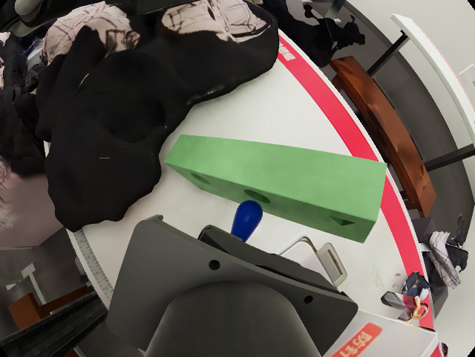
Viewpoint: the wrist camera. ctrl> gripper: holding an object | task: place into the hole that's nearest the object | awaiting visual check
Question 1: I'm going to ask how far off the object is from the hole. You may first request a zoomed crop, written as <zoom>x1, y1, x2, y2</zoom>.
<zoom>210, 170, 310, 270</zoom>
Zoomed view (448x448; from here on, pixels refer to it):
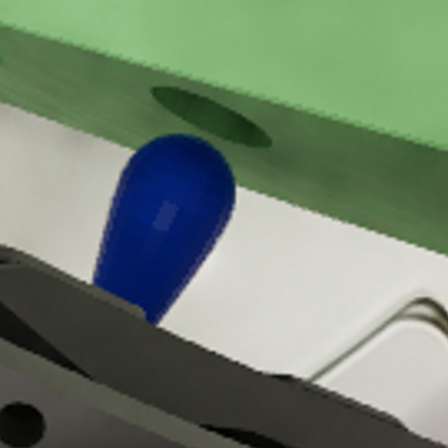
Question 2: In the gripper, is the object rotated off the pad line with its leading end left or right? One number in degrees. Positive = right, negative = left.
-2
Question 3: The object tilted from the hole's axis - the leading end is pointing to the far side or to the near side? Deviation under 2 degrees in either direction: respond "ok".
Near side
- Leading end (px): (202, 138)
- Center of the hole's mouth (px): (210, 117)
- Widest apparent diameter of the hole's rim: 134 px
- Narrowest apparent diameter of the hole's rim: 31 px
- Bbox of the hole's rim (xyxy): [150, 85, 272, 148]
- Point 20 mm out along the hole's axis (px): (162, 221)
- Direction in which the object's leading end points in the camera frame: [0.41, -0.91, 0.02]
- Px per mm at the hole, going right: 5.7
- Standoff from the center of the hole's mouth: 3.4 mm
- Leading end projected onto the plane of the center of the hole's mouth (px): (210, 121)
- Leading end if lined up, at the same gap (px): (202, 135)
